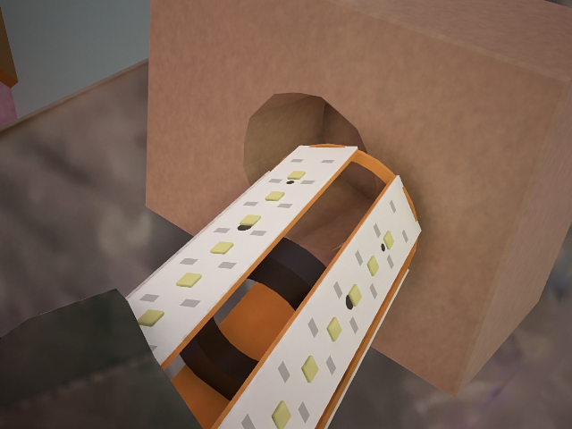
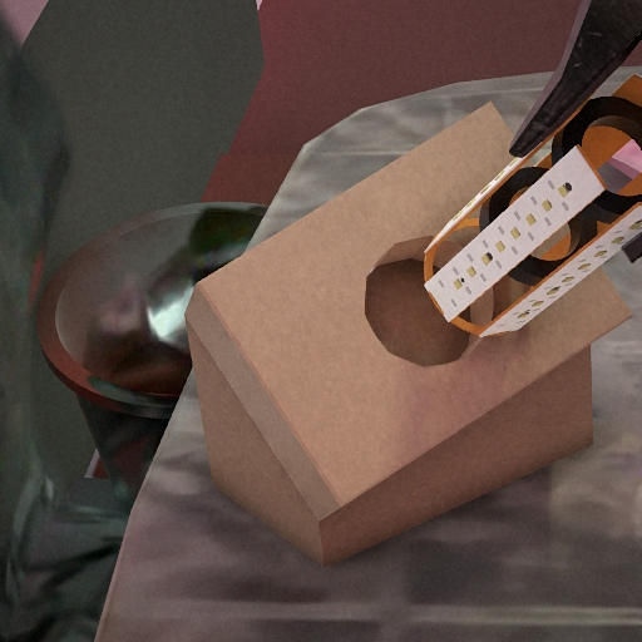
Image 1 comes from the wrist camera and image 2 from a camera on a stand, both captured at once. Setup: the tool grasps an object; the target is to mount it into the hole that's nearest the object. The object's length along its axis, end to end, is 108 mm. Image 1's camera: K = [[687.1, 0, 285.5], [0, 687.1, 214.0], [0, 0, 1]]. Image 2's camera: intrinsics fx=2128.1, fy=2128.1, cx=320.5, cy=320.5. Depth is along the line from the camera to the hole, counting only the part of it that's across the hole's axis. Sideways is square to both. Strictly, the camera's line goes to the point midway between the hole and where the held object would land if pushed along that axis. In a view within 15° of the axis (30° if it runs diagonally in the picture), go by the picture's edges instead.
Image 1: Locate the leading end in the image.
[336, 221]
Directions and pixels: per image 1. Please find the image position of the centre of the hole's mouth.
[304, 173]
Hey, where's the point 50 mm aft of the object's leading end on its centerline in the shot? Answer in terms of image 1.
[240, 343]
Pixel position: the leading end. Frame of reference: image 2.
[481, 277]
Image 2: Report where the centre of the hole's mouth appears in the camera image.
[429, 300]
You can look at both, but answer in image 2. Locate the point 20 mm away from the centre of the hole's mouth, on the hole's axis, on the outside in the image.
[440, 289]
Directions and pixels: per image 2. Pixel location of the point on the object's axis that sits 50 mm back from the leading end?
[548, 218]
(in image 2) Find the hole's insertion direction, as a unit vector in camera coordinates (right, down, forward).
[-0.13, 0.17, 0.98]
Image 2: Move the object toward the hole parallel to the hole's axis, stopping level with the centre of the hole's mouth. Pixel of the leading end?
[476, 282]
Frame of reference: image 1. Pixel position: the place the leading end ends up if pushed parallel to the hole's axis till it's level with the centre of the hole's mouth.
[355, 210]
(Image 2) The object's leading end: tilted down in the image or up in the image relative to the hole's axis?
Down
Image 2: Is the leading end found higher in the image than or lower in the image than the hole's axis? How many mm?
Higher, 6.4 mm
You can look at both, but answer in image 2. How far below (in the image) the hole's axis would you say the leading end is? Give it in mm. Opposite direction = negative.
-6.4
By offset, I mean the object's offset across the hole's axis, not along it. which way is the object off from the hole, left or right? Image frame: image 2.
right
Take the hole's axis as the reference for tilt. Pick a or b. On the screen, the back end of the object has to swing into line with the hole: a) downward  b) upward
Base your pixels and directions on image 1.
b
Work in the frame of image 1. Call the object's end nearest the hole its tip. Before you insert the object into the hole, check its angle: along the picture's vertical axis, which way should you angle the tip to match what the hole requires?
Down
